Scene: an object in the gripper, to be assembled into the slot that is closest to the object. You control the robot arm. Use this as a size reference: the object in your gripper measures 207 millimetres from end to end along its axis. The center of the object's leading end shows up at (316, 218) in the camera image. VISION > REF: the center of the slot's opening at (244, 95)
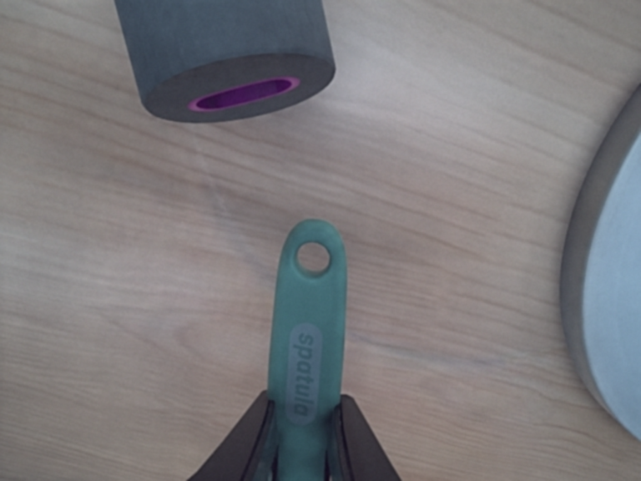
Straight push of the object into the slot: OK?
No. Tilt the object's rear end 16° right and 7° toward the camera, pivoting on its leading end. Shift the object 8 mm left and 7 mm toward the camera. Then slide it straight in.
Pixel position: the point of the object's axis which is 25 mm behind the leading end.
(308, 328)
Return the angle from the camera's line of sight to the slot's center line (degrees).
73
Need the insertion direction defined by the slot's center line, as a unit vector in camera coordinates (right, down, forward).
[-0.22, -0.97, -0.11]
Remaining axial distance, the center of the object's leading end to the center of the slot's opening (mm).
25 mm
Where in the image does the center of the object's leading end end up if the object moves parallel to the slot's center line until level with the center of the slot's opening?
(288, 96)
